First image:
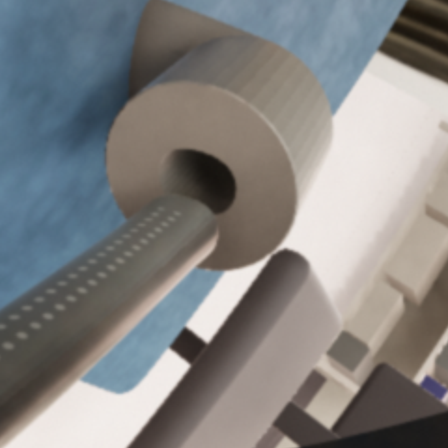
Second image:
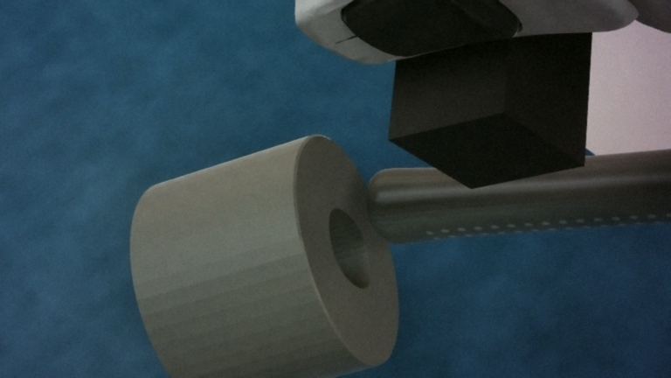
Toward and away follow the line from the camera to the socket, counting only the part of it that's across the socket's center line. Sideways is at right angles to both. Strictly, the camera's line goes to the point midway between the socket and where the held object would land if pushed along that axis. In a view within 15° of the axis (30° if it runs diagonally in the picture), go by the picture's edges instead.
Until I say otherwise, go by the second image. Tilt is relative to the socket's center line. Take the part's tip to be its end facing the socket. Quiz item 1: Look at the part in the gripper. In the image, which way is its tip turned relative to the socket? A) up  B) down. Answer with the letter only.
A
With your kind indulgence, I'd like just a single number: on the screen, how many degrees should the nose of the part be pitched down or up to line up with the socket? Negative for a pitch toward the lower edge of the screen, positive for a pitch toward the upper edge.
-11°
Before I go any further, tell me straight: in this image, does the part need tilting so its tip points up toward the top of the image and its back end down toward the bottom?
No
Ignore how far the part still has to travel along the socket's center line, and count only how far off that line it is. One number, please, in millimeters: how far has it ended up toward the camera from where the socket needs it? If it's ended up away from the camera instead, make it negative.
-2.4 mm
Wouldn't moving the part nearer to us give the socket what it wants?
Yes
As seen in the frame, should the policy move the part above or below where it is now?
Below
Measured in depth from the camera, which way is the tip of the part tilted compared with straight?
Away from the camera
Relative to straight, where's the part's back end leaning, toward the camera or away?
It's leaning toward the camera.
